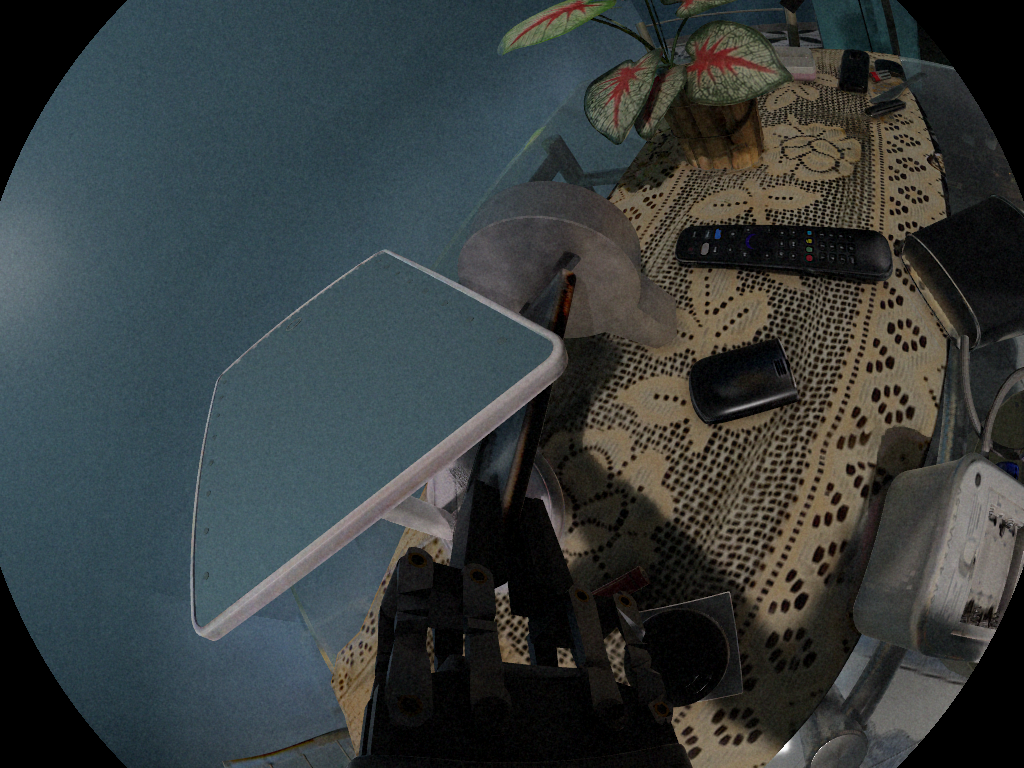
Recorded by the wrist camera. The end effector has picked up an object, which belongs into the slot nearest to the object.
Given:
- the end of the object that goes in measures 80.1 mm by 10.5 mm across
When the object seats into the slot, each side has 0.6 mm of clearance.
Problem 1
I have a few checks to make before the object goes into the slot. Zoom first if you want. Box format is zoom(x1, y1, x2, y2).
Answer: zoom(370, 230, 710, 570)
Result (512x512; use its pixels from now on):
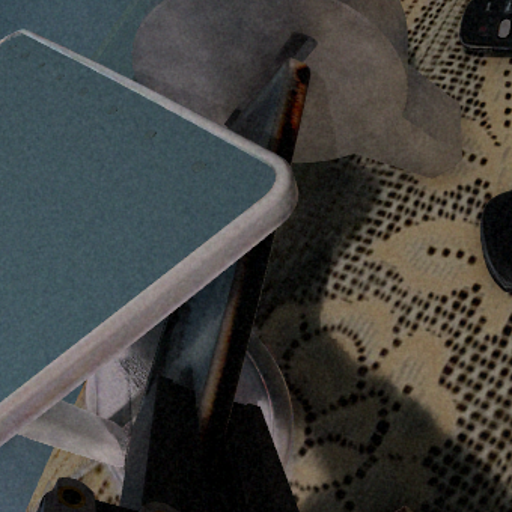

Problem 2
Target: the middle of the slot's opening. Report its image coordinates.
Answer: (266, 87)

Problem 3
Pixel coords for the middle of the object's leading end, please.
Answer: (263, 100)

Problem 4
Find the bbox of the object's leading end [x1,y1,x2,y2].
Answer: [227, 56, 306, 136]

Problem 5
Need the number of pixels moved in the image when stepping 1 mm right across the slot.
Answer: 2.2

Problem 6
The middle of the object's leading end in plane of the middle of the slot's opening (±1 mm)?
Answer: no

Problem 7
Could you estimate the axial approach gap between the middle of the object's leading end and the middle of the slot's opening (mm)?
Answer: 7.8

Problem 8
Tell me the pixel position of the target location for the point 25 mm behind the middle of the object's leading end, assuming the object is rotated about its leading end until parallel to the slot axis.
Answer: (253, 145)

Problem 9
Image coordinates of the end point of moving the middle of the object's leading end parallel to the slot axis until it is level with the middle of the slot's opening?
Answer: (265, 87)

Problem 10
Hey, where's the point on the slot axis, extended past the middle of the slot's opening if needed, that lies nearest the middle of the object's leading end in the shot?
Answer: (263, 100)

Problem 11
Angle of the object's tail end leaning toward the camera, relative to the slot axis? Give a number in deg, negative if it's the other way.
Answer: 0

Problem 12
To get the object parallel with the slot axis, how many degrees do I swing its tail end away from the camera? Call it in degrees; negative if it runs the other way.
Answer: 0

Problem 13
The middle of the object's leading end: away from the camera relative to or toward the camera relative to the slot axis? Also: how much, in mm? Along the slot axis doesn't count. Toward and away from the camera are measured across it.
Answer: 0.1 mm toward

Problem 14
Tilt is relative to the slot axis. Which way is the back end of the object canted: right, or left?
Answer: It's canted left.

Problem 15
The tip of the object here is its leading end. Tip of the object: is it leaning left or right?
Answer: Right.
